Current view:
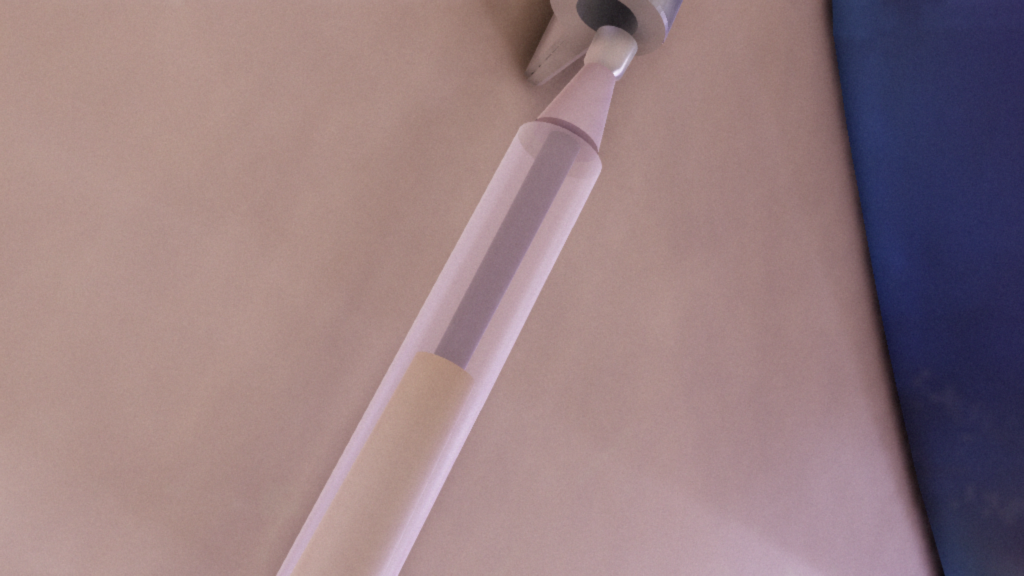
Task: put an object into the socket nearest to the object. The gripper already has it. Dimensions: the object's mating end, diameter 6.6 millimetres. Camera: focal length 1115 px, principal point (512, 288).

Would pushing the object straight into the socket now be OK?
Not yet. Tilt the object's rear end 2.4° to the right, pivoting on its leading end. Move the object 2 mm to the left and 2 mm nearer to the camera. Then push it straight in.
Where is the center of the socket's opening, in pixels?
(606, 16)
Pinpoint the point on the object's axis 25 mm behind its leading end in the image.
(525, 216)
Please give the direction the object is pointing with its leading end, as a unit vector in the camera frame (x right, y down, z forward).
[0.43, -0.83, 0.35]
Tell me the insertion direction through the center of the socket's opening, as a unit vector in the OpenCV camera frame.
[0.39, -0.86, 0.33]
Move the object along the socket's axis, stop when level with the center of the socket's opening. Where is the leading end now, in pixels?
(620, 33)
